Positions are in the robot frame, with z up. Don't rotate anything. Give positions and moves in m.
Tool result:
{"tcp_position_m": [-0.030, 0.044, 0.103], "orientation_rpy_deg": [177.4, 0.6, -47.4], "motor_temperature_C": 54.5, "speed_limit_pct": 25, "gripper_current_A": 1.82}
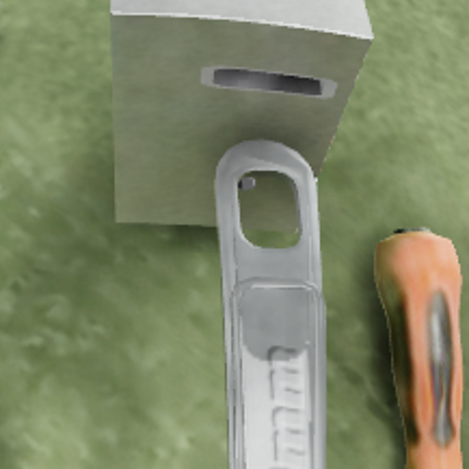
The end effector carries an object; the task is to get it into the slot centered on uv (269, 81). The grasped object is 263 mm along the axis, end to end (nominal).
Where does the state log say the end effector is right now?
[-0.030, 0.044, 0.103]
